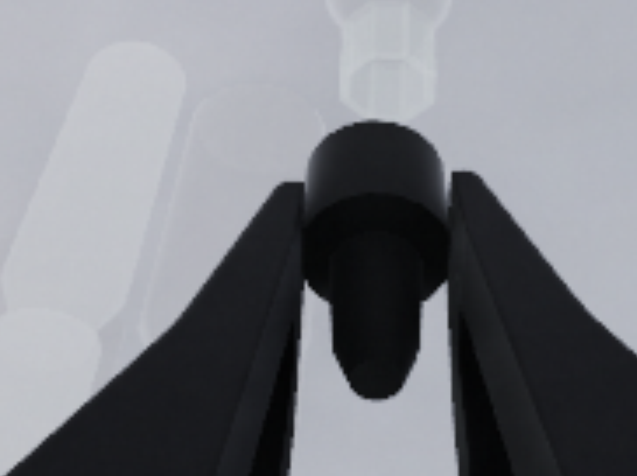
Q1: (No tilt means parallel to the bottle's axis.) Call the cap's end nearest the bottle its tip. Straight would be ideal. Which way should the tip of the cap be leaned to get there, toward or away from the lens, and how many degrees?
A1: Toward the lens, 10°
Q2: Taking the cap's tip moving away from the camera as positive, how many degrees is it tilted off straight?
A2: 10°
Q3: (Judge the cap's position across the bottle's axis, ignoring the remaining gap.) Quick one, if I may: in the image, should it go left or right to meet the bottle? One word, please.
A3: right
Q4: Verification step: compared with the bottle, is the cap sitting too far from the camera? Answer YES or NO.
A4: YES
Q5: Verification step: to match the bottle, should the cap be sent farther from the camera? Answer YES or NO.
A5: NO
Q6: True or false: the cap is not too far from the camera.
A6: False
